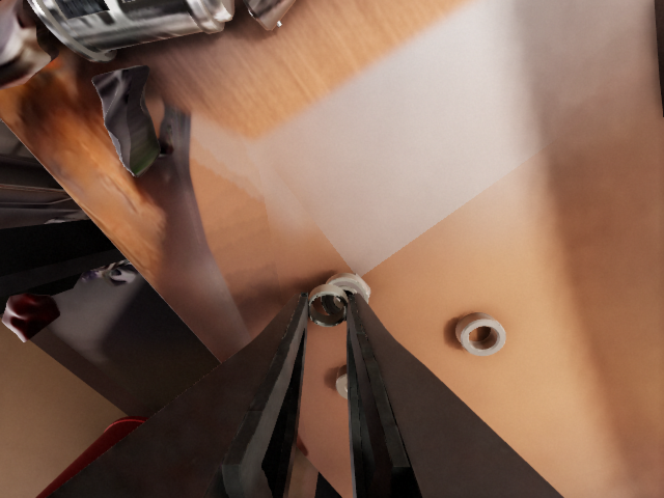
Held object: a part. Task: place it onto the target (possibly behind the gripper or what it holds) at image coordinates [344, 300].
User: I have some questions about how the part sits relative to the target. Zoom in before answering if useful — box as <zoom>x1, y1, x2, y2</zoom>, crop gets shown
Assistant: <zoom>240, 220, 360, 340</zoom>
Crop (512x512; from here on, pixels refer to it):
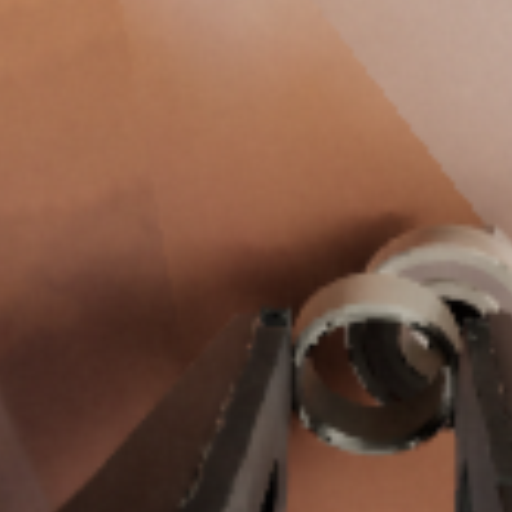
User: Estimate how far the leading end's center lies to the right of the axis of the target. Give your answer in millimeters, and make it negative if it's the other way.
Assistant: -7
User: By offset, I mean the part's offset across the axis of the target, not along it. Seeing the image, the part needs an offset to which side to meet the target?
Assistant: The right
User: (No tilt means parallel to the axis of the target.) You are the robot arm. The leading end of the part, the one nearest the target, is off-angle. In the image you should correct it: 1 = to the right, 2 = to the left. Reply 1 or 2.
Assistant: 1
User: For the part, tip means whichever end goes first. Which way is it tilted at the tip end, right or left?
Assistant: left
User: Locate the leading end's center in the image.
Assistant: (376, 345)
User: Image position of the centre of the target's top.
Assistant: (445, 342)
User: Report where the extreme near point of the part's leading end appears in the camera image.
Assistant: (391, 271)
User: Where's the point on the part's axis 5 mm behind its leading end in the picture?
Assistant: (374, 373)
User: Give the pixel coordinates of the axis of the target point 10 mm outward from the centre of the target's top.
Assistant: (438, 389)
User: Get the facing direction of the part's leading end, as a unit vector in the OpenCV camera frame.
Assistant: [0.02, -0.35, 0.94]
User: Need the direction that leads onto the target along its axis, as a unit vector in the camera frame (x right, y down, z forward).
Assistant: [0.12, -0.25, 0.96]
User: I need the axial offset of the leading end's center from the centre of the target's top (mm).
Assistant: 3 mm
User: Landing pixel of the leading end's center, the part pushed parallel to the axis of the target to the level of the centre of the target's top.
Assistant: (379, 333)
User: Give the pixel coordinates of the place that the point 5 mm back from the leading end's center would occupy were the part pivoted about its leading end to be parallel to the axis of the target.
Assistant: (369, 368)
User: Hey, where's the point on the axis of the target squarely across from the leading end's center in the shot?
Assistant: (443, 354)
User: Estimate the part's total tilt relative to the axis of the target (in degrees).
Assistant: 8°
